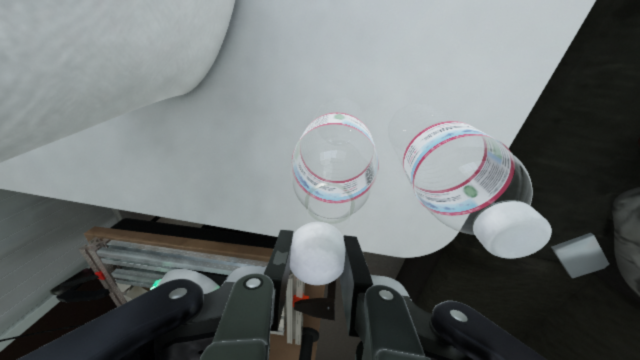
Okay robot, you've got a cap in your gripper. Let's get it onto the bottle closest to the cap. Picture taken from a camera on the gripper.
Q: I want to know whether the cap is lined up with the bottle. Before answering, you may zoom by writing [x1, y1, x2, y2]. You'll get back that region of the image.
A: [270, 170, 400, 300]
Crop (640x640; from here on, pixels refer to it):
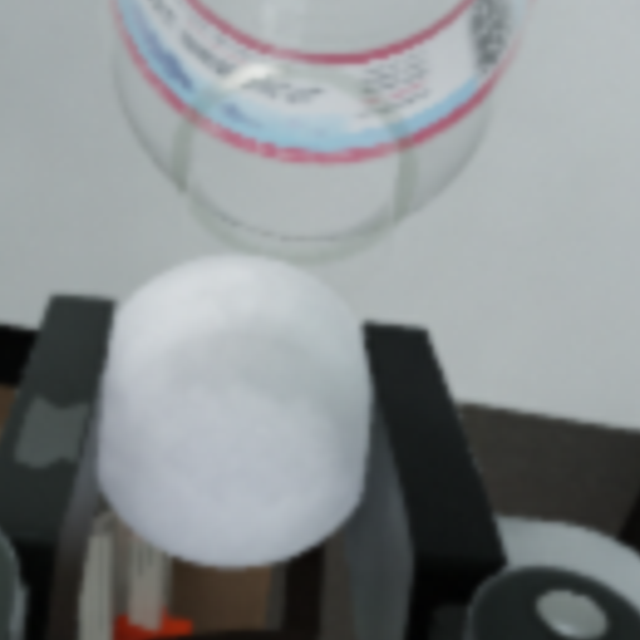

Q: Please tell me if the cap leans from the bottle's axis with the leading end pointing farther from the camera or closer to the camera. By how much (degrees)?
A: Farther, 19 degrees

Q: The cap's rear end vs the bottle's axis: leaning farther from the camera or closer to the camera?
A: Closer

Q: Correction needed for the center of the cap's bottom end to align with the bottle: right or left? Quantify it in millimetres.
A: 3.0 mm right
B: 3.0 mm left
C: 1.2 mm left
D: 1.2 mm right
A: A

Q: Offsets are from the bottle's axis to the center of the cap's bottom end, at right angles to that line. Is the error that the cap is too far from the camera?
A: Yes

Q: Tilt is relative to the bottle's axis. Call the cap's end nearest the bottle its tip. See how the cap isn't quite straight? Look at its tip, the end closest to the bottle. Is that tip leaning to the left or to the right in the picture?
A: Left

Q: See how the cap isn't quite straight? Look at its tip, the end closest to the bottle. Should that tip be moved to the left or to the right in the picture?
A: Right
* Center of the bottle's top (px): [285, 228]
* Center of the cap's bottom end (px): [234, 382]
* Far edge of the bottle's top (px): [273, 309]
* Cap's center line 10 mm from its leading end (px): [234, 434]
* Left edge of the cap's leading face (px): [98, 366]
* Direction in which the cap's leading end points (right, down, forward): [-0.01, -0.19, 0.98]
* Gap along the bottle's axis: 8.5 mm
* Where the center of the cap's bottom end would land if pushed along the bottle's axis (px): [243, 323]
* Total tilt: 20 degrees
